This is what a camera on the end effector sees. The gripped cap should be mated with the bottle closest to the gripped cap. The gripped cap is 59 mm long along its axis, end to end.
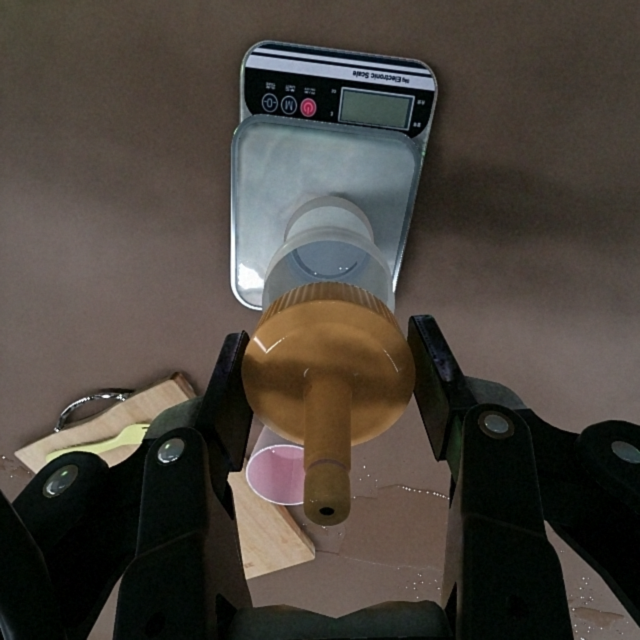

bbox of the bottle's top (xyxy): [265, 231, 392, 352]
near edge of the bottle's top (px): (328, 230)
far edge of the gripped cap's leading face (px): (328, 414)
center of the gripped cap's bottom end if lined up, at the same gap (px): (328, 314)
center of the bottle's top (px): (328, 296)
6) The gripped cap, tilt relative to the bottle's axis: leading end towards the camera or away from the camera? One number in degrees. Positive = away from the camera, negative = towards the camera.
0
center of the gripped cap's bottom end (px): (327, 354)
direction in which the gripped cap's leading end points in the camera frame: [0.03, -0.38, 0.92]
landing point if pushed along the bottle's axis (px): (327, 331)
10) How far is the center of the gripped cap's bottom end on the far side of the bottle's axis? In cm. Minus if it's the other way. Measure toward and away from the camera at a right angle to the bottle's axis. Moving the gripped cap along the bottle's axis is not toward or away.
1.51
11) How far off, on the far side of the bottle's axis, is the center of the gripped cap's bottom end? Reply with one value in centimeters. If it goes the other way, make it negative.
1.51
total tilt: 0°
